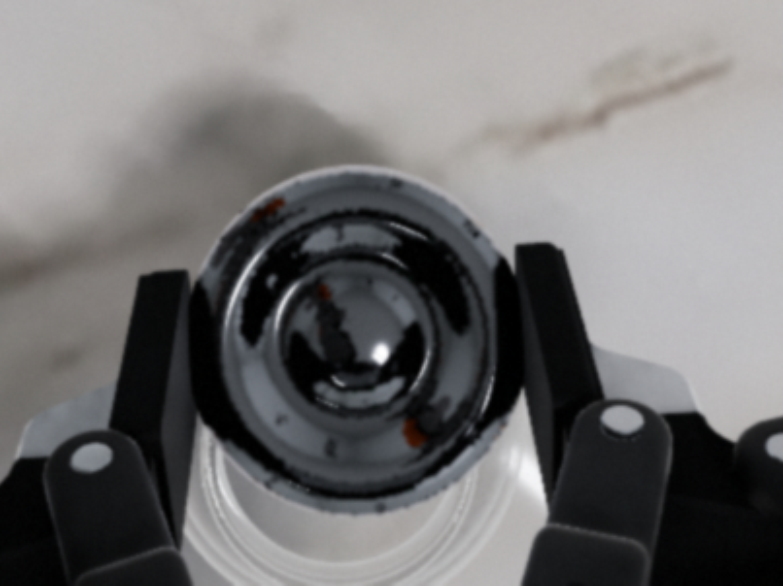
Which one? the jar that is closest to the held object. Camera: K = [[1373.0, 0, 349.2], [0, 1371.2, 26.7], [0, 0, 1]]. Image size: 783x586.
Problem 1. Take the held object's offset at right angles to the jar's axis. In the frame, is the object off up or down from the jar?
up
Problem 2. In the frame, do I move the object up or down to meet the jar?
down
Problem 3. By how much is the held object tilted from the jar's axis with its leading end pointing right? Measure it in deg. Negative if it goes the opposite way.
1
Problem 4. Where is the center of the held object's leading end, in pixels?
(356, 332)
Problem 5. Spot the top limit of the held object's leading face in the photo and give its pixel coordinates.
(356, 165)
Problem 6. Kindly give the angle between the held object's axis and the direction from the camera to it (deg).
5 degrees
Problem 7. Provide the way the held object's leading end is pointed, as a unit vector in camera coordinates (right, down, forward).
[0.00, 0.13, 0.99]
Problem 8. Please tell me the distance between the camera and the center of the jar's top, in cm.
24.9 cm
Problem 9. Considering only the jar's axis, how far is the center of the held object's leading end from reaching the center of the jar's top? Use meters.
Unclear from nearly end-on: about 0.0060 to 0.0310 m. A side view would settle it.
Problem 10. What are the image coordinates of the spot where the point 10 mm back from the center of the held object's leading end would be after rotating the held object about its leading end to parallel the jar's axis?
(356, 339)
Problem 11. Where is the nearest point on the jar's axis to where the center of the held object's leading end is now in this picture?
(339, 487)
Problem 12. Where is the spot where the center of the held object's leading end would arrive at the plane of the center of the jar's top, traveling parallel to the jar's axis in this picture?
(354, 319)
